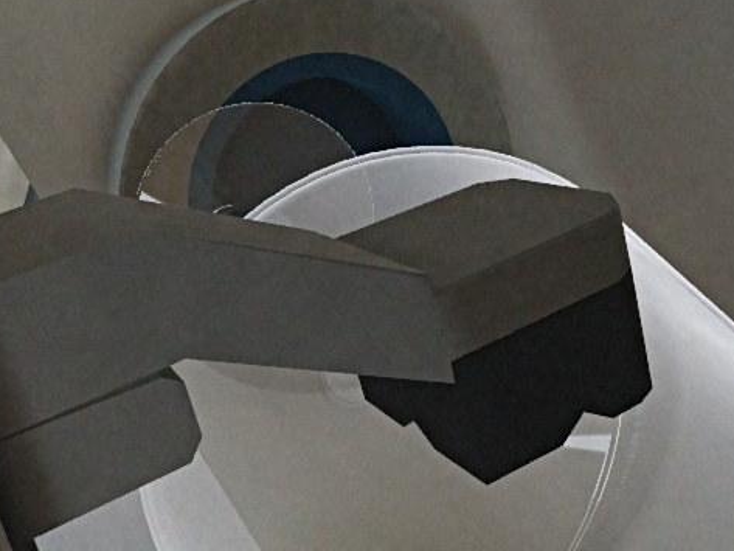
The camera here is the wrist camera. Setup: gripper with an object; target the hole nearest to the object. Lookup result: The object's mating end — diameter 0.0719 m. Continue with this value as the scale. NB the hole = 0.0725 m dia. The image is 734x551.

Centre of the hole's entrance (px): [328, 196]
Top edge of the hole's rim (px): [330, 76]
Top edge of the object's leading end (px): [255, 101]
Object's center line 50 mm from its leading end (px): [291, 268]
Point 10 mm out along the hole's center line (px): [339, 201]
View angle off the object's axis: 16 degrees
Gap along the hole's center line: 3.7 mm
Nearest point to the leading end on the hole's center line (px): [332, 198]
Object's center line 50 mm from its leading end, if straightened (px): [306, 264]
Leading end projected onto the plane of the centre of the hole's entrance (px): [252, 221]

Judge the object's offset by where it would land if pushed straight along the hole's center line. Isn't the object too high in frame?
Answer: No

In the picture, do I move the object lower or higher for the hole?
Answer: Move it higher in the picture.

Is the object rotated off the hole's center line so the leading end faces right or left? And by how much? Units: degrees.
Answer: Right, 4 degrees

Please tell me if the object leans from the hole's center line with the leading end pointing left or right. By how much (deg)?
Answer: Right, 4 degrees

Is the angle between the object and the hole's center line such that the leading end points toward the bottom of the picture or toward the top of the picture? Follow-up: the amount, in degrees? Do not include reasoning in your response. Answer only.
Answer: Up, 1 degree

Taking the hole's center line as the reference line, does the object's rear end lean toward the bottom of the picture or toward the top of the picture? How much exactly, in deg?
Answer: Down, 1 degree
